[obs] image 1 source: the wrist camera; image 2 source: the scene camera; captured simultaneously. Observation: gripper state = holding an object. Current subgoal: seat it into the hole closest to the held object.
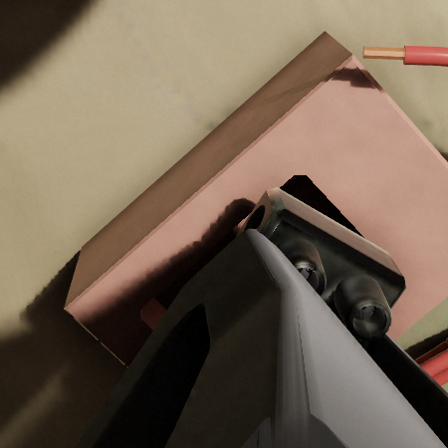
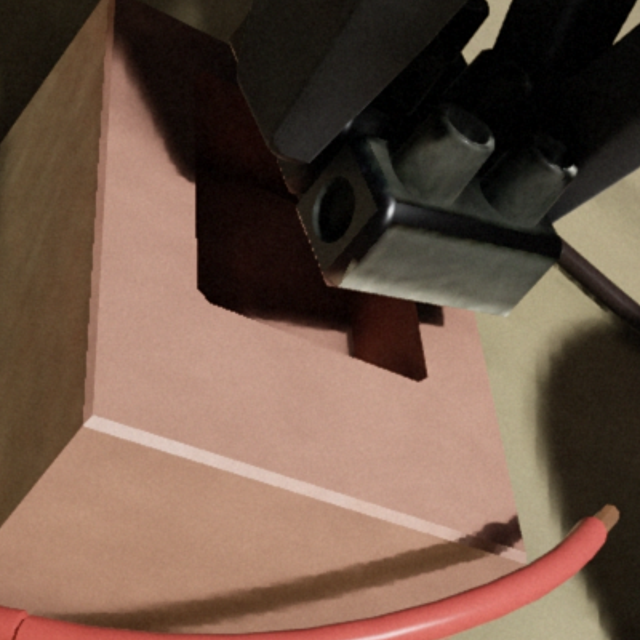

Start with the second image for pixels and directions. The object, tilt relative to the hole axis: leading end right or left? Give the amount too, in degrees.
Right, 0.3 degrees
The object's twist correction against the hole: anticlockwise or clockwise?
The twist correction is clockwise.
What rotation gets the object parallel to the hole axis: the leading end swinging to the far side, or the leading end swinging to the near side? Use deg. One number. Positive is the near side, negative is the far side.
+0.8
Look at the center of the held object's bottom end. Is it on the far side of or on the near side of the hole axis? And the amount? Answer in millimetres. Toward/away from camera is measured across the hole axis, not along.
0 mm
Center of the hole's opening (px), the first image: (267, 293)
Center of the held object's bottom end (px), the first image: (271, 305)
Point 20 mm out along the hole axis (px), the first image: (284, 368)
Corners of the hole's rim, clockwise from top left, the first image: (135, 313), (300, 169), (398, 274), (237, 409)
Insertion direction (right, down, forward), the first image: [-0.07, -0.21, 0.97]
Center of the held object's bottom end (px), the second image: (362, 182)
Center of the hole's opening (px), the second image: (306, 219)
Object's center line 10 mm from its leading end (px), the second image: (424, 106)
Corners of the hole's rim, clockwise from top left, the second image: (193, 65), (390, 159), (429, 386), (197, 298)
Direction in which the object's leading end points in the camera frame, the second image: [-0.63, 0.68, 0.37]
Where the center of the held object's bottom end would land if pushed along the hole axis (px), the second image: (320, 232)
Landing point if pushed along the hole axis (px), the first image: (266, 283)
